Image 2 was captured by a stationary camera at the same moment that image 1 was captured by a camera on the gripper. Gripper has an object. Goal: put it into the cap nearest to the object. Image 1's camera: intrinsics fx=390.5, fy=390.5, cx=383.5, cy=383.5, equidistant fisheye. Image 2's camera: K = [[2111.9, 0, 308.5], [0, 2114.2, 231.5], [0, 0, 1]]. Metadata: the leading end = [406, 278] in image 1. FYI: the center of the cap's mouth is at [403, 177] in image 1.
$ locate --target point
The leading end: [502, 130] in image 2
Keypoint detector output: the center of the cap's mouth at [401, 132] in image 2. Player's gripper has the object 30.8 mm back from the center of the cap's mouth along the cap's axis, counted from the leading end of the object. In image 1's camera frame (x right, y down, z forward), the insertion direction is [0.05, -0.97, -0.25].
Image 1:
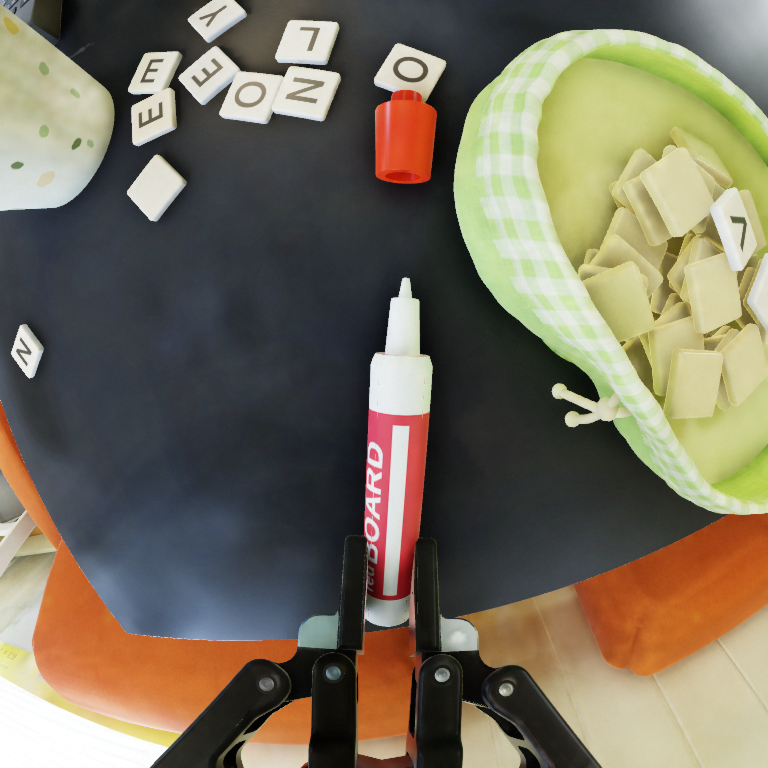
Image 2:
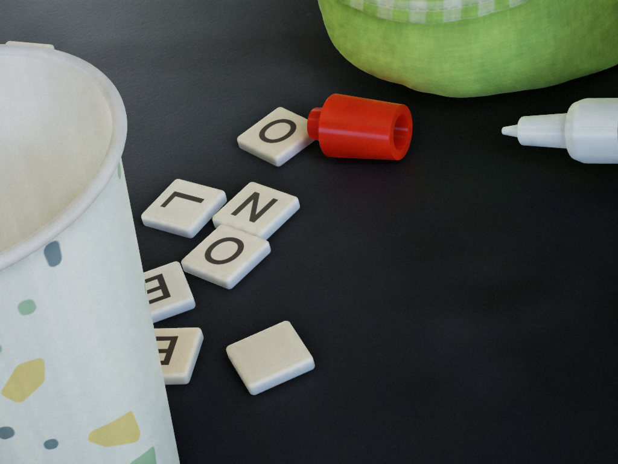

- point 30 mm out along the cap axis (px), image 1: [398, 274]
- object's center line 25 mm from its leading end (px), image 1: [401, 364]
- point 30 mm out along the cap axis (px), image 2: [498, 142]
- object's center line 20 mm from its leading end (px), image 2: [568, 130]
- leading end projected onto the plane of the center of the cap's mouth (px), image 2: [402, 120]
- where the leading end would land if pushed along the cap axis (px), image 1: [411, 175]
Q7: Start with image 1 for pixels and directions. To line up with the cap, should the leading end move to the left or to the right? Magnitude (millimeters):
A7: left, 2 mm
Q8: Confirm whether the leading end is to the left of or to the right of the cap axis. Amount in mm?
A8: right, 2 mm
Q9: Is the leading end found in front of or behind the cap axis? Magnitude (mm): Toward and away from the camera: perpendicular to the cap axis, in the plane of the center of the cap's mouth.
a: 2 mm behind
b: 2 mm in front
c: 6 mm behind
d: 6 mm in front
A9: b
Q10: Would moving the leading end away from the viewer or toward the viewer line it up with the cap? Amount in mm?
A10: away, 2 mm
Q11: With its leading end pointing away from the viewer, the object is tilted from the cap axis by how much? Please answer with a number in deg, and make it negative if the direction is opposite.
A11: 7
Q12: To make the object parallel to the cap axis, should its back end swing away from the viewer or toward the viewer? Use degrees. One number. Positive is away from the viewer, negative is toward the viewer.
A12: 7
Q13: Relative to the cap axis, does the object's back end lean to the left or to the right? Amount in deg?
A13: 0°
